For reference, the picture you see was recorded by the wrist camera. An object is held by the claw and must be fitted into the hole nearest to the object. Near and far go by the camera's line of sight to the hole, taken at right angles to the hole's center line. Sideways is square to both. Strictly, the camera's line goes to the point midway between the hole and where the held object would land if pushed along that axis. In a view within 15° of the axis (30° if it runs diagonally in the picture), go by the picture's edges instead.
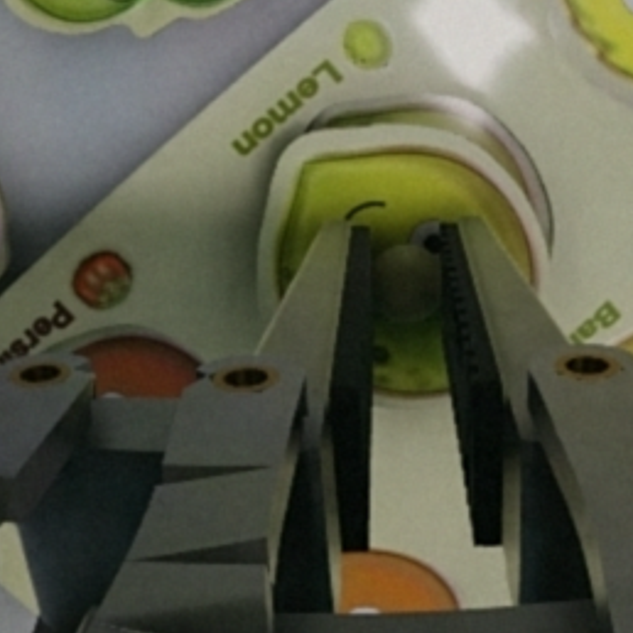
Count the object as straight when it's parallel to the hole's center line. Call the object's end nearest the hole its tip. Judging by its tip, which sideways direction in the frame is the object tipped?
Right
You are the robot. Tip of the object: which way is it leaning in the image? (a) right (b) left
a
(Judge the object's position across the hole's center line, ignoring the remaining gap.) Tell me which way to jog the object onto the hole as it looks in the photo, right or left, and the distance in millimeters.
Right, 5.6 millimeters
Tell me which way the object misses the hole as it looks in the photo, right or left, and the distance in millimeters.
Left, 5.6 millimeters
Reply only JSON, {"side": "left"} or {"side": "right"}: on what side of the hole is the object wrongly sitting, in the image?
{"side": "left"}
